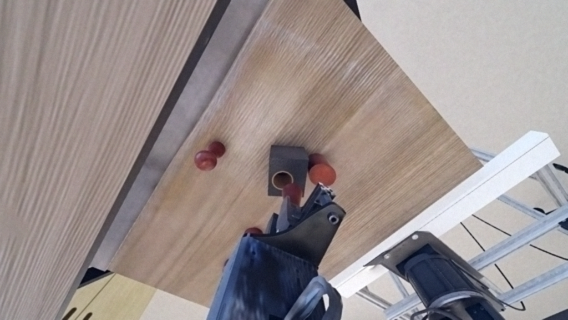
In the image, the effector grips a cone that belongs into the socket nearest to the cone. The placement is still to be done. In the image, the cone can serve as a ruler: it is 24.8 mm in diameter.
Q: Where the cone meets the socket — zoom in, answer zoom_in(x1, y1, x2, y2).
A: zoom_in(240, 130, 340, 230)
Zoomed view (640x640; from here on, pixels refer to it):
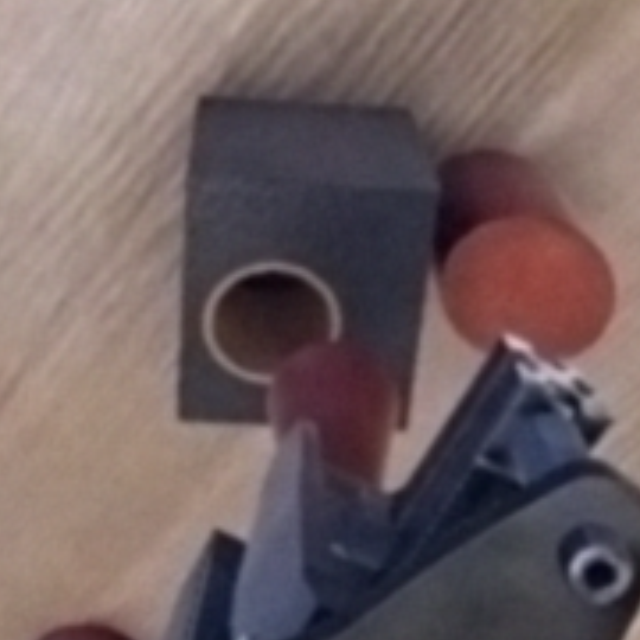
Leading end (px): (332, 402)
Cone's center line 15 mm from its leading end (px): (333, 438)
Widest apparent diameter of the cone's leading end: 132 px
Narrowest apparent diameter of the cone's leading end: 122 px
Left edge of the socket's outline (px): (211, 328)
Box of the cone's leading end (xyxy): [267, 340, 399, 463]
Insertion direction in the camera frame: [-0.02, -0.39, 0.92]
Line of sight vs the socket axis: 30.0 degrees
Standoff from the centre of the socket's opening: 28.6 mm
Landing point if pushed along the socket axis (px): (324, 326)
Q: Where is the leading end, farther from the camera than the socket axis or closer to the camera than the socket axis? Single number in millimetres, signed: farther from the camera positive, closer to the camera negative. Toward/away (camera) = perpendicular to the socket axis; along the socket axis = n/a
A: 1.3
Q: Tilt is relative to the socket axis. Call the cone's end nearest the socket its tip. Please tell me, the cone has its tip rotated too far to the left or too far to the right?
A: Too far to the right.
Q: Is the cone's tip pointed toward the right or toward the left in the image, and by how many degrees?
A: Toward the right, 2.9°
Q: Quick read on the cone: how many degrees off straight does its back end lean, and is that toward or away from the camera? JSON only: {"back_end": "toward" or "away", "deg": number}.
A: {"back_end": "toward", "deg": 10.0}
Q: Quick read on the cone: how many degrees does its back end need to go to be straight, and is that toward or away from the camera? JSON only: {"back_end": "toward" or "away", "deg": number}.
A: {"back_end": "away", "deg": 10.0}
